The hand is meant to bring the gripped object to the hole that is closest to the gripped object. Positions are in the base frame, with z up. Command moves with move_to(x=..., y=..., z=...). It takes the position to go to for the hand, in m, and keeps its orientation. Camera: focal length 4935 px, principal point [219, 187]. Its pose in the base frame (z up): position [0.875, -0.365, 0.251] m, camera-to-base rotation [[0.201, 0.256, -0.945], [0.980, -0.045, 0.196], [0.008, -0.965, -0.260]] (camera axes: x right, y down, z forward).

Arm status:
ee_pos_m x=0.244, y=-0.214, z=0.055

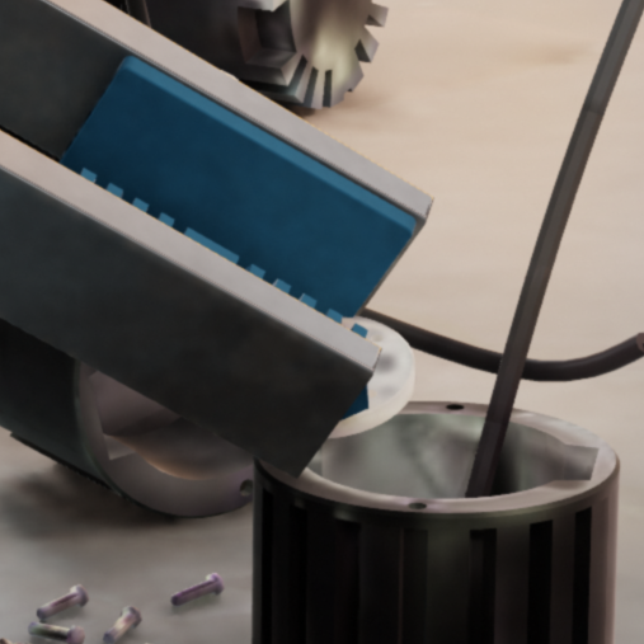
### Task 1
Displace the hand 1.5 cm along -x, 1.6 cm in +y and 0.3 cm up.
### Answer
move_to(x=0.229, y=-0.198, z=0.058)

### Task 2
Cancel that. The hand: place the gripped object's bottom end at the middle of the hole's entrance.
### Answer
move_to(x=0.250, y=-0.199, z=0.046)
